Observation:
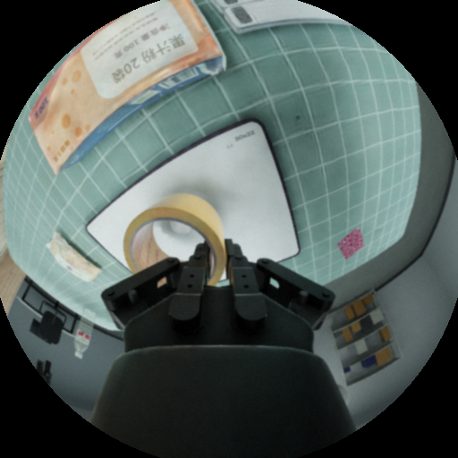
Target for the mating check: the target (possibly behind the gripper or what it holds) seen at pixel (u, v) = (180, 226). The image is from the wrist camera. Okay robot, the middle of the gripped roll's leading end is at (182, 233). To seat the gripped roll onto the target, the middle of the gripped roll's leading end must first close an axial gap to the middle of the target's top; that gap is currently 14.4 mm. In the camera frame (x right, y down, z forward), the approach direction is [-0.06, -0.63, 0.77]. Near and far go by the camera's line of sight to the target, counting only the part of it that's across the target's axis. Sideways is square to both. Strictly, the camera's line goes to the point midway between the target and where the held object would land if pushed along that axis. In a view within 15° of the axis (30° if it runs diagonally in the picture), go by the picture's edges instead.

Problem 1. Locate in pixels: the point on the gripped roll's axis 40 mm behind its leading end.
(174, 251)
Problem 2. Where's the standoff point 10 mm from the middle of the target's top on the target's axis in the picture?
(179, 231)
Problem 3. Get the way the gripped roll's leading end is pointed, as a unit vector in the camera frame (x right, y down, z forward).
[-0.06, -0.39, 0.92]
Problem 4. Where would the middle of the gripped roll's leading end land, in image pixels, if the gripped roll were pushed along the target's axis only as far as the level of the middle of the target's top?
(184, 226)
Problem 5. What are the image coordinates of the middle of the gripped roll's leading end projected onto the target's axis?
(178, 234)
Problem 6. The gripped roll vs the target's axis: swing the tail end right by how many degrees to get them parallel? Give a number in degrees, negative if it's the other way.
+6
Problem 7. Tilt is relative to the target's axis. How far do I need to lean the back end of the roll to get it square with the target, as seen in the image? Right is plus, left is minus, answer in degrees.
6°
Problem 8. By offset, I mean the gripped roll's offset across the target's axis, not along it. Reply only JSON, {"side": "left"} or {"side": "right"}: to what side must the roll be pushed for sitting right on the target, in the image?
{"side": "left"}
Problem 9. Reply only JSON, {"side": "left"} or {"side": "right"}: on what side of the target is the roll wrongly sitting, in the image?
{"side": "right"}
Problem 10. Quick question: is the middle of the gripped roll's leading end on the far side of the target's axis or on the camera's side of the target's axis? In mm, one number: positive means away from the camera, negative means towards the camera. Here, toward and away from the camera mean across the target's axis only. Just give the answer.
-2.0
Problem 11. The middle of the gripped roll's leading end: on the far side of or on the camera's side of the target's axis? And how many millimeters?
camera's side, 2.0 mm
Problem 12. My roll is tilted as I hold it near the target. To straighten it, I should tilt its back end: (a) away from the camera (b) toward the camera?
a
